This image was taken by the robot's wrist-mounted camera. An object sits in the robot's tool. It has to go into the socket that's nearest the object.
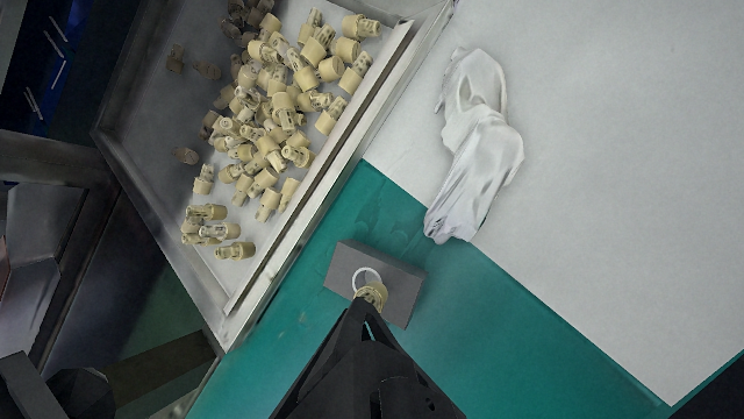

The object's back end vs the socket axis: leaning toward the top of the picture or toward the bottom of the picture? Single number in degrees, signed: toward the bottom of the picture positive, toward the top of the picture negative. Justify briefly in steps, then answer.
Leading end at [375, 293]
10 mm back along its center line: [371, 297]
If it were straight, that would be at [371, 296]
The difference has a component of 0.6 px toward the bottom of the picture
At about 1.35 px/mm, that's 0.6 / 1.35 = 0.4 mm
Its back end leans asin(0.4 / 10) = 2° that way, so its leading end points toward the top of the picture
Answer: 2

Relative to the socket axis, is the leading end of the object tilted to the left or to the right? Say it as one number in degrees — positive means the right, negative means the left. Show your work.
Leading end at [375, 293]
10 mm back along its center line: [371, 297]
If it were straight, that would be at [371, 296]
The difference has a component of 0.7 px to the right
At about 1.25 px/mm, that's 0.7 / 1.25 = 0.6 mm
Its back end leans asin(0.6 / 10) = 3° that way, so its leading end points to the left
Answer: -3

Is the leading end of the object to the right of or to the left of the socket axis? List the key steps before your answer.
Leading end at [375, 293], socket at [366, 283]
Gap along the axis ≈ 12.5 mm
Pushed straight in, it lands at [380, 288]
Its miss has a component of 14.1 px to the right
Scale that way ≈ 1.1 px/mm
Offset = 14.1 / 1.1 = 12.8 mm
Answer: right

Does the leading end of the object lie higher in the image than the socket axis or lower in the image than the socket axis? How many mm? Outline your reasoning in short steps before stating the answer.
Leading end at [375, 293], socket at [366, 283]
Gap along the axis ≈ 12.5 mm
Pushed straight in, it lands at [380, 288]
Its miss has a component of 3.6 px toward the bottom of the picture
Scale that way ≈ 1.19 px/mm
Offset = 3.6 / 1.19 = 3.0 mm
Answer: 3.0 mm lower
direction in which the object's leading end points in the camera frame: [0.31, 0.00, 0.95]
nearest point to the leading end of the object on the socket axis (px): [361, 287]
